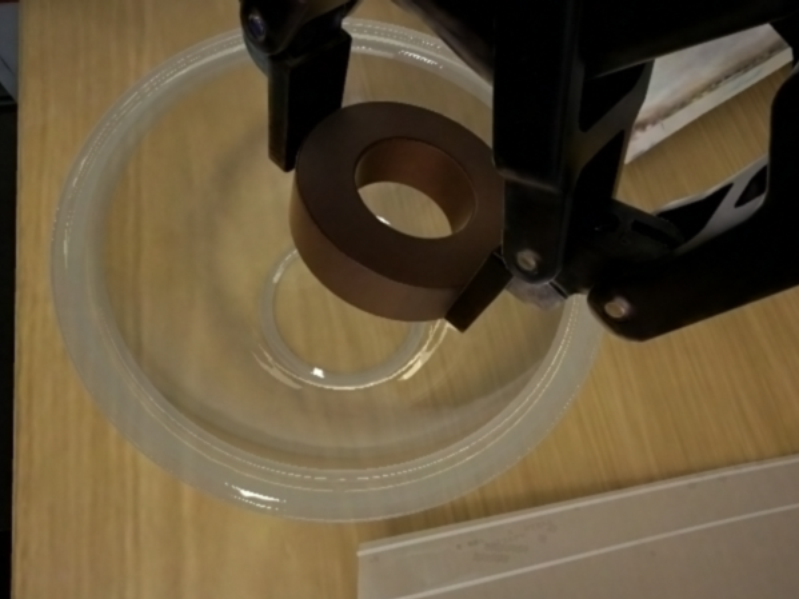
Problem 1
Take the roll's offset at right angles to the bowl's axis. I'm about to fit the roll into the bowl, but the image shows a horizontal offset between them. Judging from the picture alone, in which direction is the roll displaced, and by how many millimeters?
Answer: Right, 15.0 mm.
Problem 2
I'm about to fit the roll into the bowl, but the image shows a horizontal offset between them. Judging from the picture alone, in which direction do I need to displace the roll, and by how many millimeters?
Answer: Left, 15.0 mm.
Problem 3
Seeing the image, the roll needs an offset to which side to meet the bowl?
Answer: The left
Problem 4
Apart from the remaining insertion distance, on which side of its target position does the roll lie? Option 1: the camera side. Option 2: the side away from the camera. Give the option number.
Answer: 1
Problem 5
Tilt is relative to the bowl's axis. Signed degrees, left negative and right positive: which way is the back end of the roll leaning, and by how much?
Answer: +8°
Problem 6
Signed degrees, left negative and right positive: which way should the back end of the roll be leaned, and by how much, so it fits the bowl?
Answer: -8°
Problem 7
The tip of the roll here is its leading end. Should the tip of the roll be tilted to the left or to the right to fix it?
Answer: The tip should be tilted to the right.
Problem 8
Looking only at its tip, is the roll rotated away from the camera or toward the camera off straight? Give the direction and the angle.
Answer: Toward the camera, 11°
